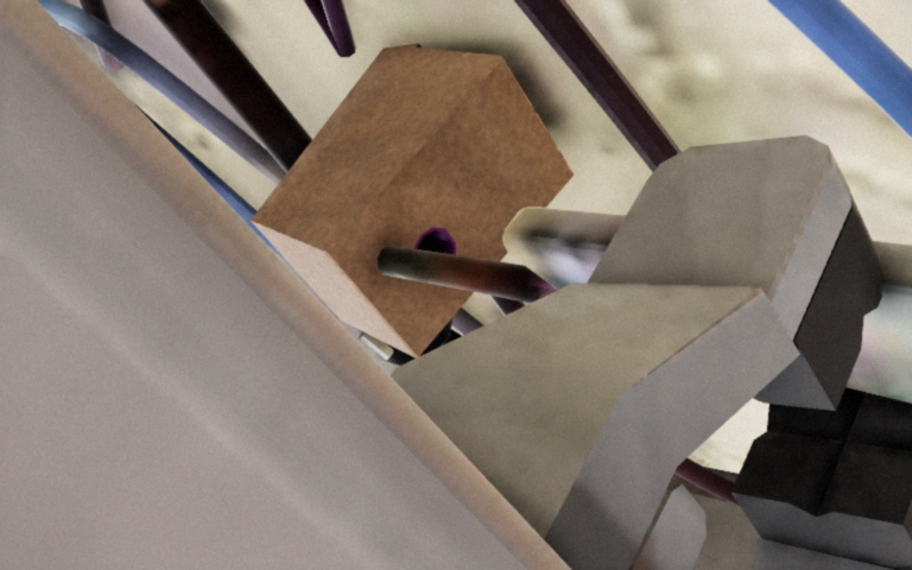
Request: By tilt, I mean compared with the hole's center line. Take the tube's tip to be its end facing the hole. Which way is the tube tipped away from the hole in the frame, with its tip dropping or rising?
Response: dropping

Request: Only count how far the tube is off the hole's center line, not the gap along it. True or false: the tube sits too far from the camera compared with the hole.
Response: False

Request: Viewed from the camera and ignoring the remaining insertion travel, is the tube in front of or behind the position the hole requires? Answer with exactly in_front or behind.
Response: in_front

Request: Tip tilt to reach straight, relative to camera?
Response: 2° toward the camera.

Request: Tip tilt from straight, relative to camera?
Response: 2° away from the camera.

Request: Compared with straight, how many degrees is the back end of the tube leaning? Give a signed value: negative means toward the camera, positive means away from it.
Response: -2°

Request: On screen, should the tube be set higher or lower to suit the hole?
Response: higher
